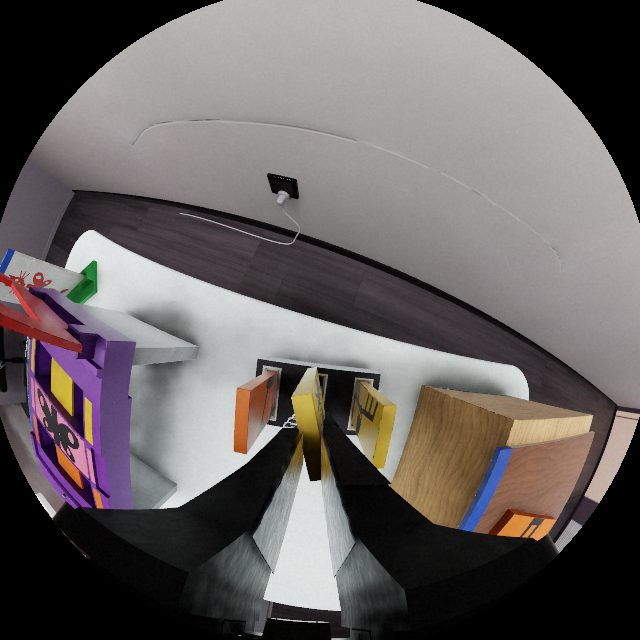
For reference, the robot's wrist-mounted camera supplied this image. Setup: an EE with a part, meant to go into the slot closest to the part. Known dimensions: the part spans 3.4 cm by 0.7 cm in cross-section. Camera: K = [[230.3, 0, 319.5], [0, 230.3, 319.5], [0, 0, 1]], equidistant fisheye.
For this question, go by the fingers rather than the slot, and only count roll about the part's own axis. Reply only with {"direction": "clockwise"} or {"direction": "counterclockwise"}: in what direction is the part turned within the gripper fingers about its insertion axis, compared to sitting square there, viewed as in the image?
{"direction": "counterclockwise"}

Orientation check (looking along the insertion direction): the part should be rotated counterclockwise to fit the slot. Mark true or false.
False

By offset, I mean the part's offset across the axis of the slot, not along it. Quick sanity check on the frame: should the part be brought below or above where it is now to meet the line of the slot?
Below

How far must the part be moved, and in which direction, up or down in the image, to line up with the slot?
8 mm down
